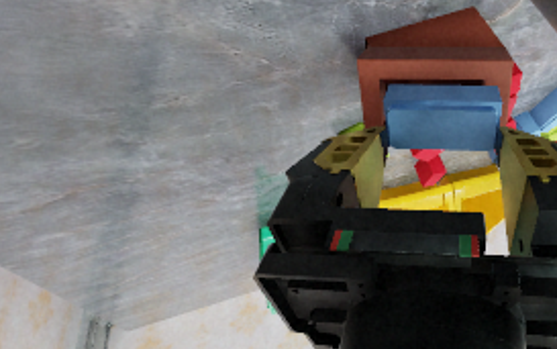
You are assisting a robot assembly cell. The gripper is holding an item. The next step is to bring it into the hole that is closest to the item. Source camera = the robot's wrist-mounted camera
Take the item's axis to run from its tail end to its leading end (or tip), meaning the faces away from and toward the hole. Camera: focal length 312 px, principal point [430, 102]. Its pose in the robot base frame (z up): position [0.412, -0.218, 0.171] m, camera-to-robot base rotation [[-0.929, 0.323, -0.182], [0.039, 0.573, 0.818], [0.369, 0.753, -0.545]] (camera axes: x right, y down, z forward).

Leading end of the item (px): [442, 108]
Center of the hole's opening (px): [432, 103]
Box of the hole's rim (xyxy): [378, 78, 485, 127]
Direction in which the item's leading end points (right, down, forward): [0.06, -0.50, 0.87]
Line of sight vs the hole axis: 25°

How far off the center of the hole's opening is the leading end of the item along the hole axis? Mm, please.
Hard to tell from this far: probably 0 to 19 mm. A closer look would settle it.
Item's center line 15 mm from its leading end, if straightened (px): [442, 119]
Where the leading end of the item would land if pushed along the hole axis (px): [443, 104]

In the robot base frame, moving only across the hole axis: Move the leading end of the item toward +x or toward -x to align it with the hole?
+x

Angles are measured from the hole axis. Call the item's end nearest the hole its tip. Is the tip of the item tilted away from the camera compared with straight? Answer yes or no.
no

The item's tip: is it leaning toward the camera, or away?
toward

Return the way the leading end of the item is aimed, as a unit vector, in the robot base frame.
[-0.37, 0.43, -0.82]

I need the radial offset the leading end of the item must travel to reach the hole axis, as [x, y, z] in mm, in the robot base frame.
[6.1, -0.6, -3.1]
